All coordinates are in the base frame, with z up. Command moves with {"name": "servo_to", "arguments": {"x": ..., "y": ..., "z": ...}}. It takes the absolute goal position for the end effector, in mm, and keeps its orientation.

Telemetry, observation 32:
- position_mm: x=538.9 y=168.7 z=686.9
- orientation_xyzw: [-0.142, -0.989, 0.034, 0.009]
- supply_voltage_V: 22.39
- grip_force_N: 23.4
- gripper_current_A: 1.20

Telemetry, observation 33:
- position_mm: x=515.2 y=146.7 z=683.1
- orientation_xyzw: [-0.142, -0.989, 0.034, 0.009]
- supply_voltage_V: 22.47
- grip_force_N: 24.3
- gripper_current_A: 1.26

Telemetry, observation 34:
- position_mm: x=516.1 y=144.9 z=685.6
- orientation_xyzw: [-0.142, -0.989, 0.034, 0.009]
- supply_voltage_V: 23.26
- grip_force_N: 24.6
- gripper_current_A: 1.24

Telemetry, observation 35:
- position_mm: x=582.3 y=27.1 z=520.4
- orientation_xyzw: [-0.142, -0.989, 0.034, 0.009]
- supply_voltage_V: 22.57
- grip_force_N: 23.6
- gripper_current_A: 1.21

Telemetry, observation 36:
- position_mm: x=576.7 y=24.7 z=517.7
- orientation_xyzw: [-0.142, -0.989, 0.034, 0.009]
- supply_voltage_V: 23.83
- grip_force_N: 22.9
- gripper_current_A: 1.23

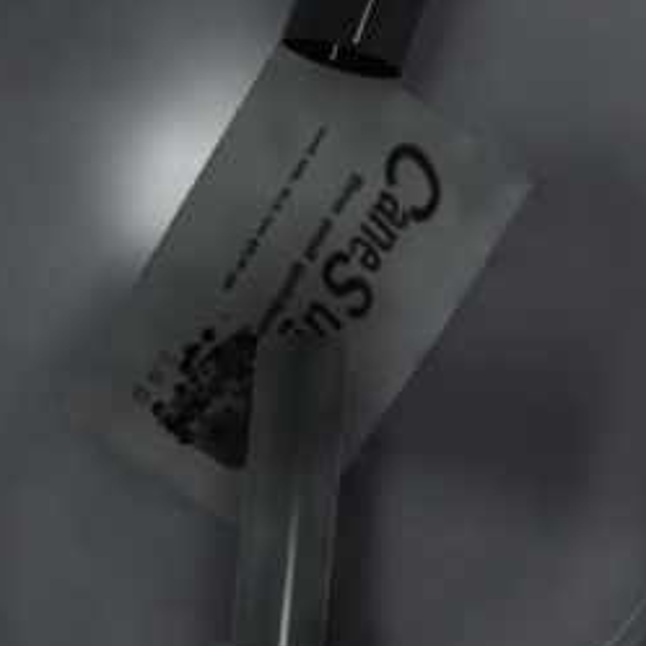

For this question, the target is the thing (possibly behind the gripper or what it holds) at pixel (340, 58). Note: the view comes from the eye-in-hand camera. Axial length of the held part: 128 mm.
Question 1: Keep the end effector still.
{"name": "servo_to", "arguments": {"x": 576.7, "y": 24.7, "z": 517.7}}

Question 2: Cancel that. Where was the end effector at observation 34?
x=516.1 y=144.9 z=685.6

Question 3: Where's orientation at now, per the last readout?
[-0.142, -0.989, 0.034, 0.009]
